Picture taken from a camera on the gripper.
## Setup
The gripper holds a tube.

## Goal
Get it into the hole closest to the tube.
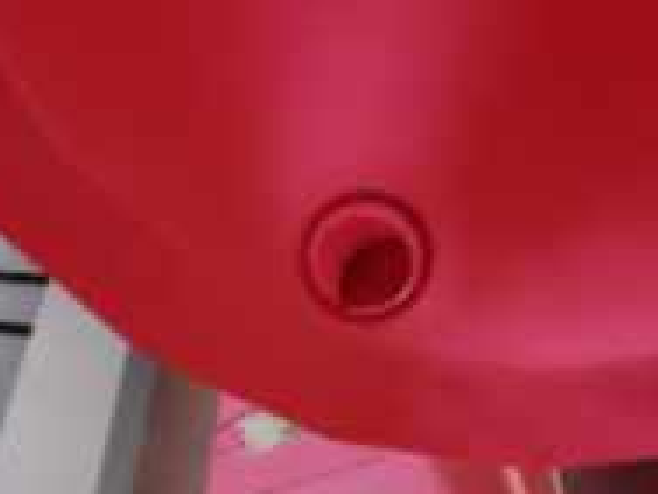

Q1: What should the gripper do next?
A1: Tilt the tube's top 13° left and 14° up in the image, pivoting on its bottom. Shift the tube 4.0 mm up in the image. Then push it straight in.
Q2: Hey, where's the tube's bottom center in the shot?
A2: [363, 264]
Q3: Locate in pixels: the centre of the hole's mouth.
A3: [365, 254]
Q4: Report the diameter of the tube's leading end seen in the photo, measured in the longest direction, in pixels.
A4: 99 px
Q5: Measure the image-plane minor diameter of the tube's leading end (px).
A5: 98 px
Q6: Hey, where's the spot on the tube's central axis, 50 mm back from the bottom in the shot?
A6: [368, 247]
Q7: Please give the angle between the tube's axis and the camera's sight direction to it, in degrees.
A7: 3°
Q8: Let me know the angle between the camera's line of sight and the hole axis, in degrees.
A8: 22°
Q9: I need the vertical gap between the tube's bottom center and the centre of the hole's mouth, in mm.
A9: 6.8 mm
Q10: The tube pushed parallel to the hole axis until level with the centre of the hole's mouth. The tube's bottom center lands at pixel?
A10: [371, 274]
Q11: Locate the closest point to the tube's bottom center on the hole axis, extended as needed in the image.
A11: [357, 244]
